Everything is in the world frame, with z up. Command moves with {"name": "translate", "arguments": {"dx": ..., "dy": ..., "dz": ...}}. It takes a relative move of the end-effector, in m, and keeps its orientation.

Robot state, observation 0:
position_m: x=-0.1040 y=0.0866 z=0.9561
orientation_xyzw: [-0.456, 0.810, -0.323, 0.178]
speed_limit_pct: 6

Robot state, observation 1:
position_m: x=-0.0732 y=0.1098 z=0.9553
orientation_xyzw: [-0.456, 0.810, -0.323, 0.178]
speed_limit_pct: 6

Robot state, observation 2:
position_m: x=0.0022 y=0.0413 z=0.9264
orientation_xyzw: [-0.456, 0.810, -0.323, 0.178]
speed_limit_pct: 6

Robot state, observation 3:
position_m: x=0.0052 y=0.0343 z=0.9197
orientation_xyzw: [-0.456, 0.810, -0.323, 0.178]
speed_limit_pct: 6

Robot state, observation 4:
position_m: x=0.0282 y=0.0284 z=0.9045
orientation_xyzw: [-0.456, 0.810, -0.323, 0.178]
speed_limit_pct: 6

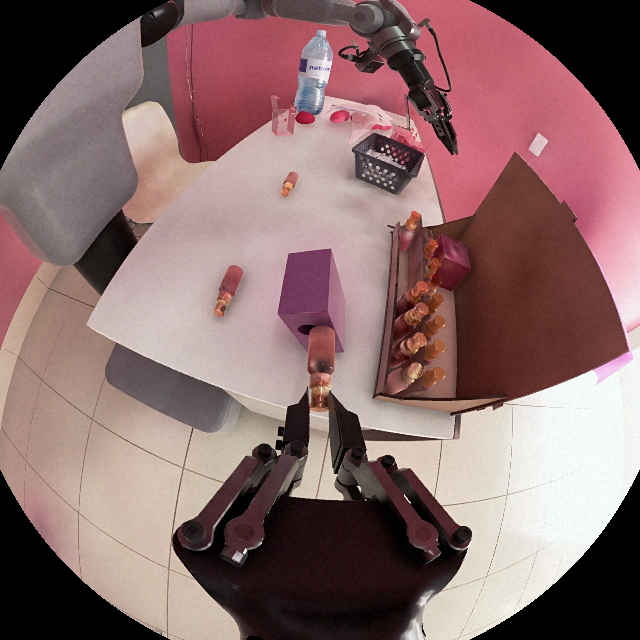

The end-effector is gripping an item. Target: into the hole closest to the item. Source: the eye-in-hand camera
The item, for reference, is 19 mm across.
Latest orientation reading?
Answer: [-0.456, 0.810, -0.323, 0.178]
